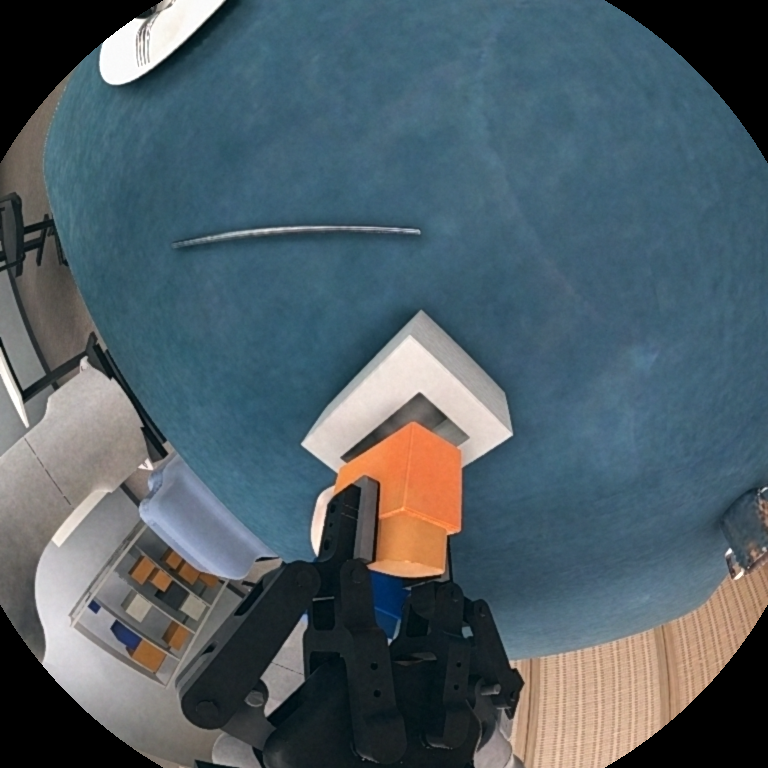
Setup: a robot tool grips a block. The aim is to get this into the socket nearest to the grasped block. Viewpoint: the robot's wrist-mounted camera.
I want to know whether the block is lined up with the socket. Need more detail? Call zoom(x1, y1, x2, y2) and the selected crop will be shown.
zoom(230, 280, 570, 620)
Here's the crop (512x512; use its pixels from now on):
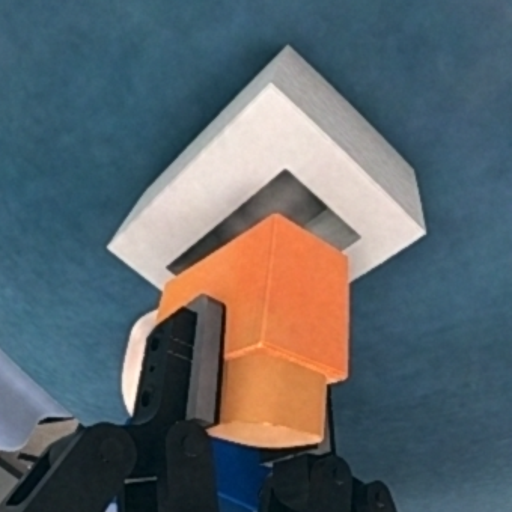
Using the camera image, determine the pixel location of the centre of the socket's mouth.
[255, 255]
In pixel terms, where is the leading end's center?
[248, 273]
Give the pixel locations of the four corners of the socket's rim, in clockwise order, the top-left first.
[164, 267], [285, 167], [362, 237], [233, 319]
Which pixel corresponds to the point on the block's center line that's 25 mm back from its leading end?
[238, 341]
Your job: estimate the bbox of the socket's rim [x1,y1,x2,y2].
[164, 167, 362, 319]
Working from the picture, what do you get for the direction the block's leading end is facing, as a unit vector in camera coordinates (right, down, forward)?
[0.14, -0.69, 0.71]
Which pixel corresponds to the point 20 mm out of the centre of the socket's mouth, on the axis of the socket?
[243, 295]
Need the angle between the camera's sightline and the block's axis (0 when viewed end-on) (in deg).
59
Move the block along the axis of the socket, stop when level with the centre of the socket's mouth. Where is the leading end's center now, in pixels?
[254, 254]
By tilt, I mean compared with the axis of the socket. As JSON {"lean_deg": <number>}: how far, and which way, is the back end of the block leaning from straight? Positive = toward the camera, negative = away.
{"lean_deg": -14}
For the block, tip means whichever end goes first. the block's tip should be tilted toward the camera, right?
no
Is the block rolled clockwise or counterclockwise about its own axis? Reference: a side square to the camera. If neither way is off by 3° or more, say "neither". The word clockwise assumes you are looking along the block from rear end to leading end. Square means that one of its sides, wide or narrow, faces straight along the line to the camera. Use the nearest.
clockwise
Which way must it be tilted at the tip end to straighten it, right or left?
right
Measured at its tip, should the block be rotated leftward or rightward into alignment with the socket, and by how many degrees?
Rightward, 7°
